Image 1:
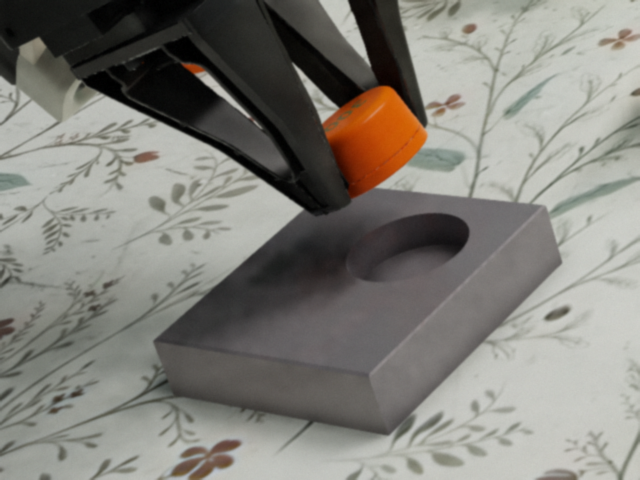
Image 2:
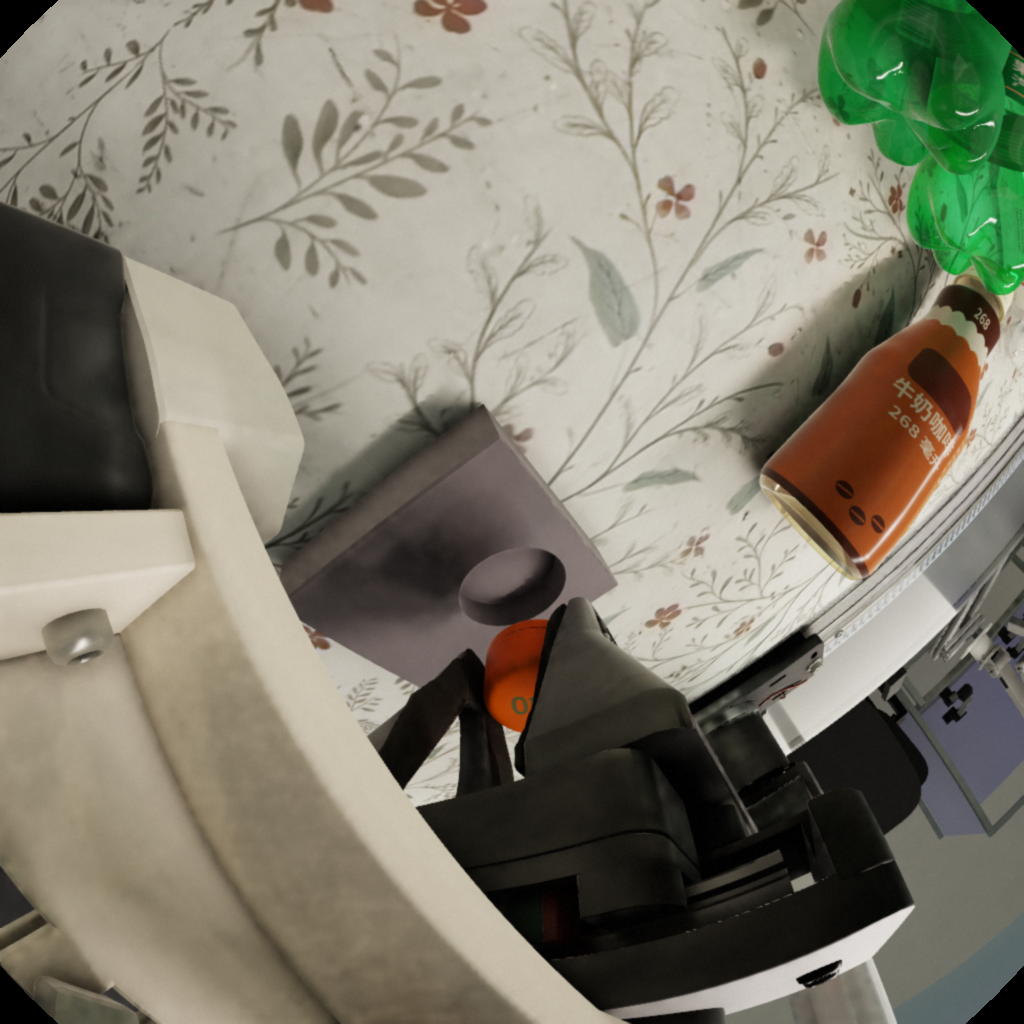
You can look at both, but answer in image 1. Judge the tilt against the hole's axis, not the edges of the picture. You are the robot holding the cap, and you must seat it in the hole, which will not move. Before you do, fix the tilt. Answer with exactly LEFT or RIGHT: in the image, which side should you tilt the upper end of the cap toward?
RIGHT
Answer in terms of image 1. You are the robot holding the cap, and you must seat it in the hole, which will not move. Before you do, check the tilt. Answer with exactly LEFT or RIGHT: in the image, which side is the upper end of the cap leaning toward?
LEFT
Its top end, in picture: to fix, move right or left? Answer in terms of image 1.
right
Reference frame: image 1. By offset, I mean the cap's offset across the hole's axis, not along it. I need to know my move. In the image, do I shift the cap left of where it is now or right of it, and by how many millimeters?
Left of it, 0.6 mm
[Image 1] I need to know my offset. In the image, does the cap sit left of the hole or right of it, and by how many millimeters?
Right of it, 0.6 mm
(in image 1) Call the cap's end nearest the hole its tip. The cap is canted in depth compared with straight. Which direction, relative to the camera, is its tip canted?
Toward the camera
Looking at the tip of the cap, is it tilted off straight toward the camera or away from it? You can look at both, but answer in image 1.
Toward
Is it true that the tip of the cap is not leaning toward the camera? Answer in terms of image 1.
No
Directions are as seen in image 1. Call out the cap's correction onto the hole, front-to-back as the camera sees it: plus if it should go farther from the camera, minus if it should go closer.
+2.1 mm
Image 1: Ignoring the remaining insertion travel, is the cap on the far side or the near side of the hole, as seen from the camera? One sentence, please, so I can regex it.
It is on the near side.
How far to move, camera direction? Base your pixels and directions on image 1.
2.1 mm away from the camera.
